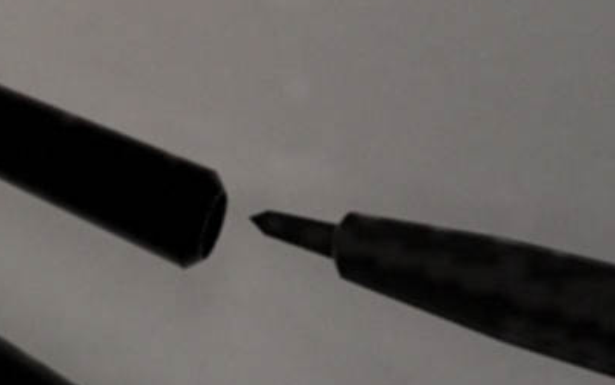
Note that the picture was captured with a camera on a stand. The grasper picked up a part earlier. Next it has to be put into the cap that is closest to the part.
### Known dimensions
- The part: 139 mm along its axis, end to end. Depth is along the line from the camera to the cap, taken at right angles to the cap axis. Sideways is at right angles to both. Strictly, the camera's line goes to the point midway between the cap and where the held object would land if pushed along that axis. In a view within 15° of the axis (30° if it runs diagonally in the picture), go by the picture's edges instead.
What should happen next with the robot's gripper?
Swing the part's tail end 7° toward the bottom of the picture and 12° away from the viewer, pivoting on its leading end. Move the part 2.0 mm toward the bottom of the picture. Then slide it straight in.
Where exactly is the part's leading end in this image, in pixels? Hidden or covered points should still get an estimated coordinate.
(248, 217)
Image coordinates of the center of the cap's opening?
(214, 225)
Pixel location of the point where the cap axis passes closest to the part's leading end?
(241, 237)
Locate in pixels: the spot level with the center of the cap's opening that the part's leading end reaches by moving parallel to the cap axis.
(221, 205)
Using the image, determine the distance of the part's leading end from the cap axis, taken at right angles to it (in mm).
2.1 mm
